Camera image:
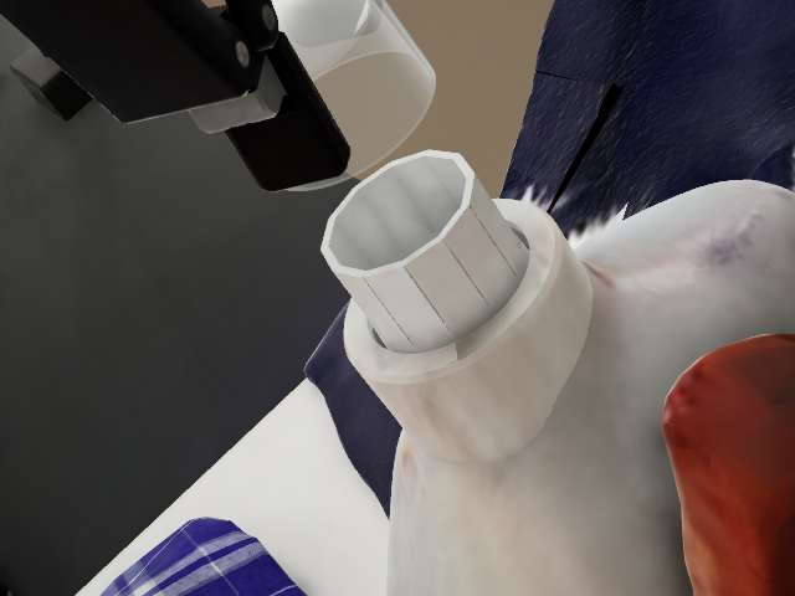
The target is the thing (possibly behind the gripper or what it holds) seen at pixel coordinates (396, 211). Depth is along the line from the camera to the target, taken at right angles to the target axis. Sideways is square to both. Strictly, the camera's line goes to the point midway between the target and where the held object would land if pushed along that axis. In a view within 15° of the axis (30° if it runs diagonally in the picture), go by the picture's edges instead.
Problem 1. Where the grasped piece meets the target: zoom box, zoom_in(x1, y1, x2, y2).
zoom_in(180, 10, 540, 370)
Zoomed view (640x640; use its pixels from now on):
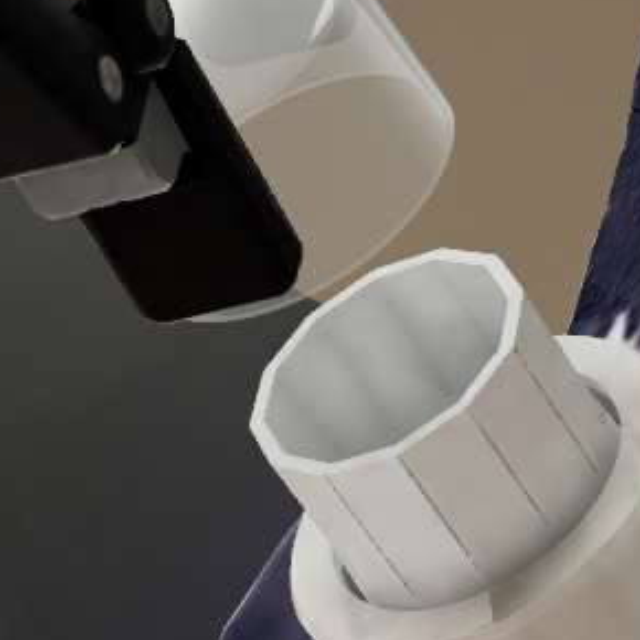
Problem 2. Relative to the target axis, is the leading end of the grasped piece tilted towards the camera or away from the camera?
away
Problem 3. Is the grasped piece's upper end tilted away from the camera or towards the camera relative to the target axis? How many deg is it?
2 deg towards
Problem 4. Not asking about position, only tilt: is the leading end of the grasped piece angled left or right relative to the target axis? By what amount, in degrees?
1 deg left
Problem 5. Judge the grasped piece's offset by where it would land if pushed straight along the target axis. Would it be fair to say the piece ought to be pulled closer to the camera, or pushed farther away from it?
pulled
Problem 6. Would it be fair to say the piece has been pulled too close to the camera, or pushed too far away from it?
pushed
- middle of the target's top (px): (384, 358)
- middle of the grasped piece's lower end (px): (293, 193)
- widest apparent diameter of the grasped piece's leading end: 359 px
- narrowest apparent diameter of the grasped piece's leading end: 189 px
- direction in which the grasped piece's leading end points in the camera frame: [0.45, 0.65, 0.61]
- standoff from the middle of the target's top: 19.4 mm
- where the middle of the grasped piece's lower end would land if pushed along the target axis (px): (367, 299)
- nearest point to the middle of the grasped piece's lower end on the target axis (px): (309, 250)
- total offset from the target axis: 14.2 mm
